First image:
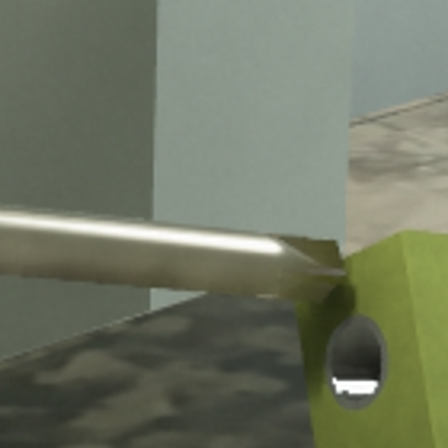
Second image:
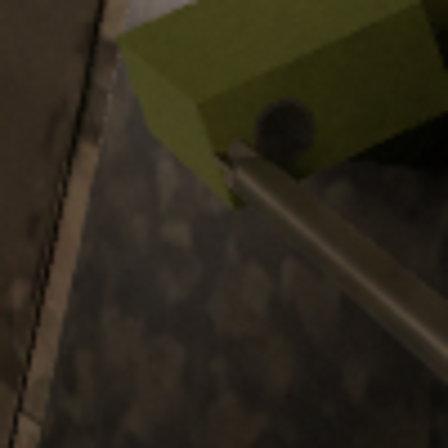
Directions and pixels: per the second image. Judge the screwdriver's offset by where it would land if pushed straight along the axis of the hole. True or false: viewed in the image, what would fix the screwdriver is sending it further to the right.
True
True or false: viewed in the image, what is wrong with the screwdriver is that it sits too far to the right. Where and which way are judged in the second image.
False
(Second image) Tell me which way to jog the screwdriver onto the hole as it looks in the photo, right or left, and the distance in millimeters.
Right, 7.8 millimeters
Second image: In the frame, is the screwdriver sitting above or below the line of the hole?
Below
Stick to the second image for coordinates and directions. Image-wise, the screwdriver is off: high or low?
Low
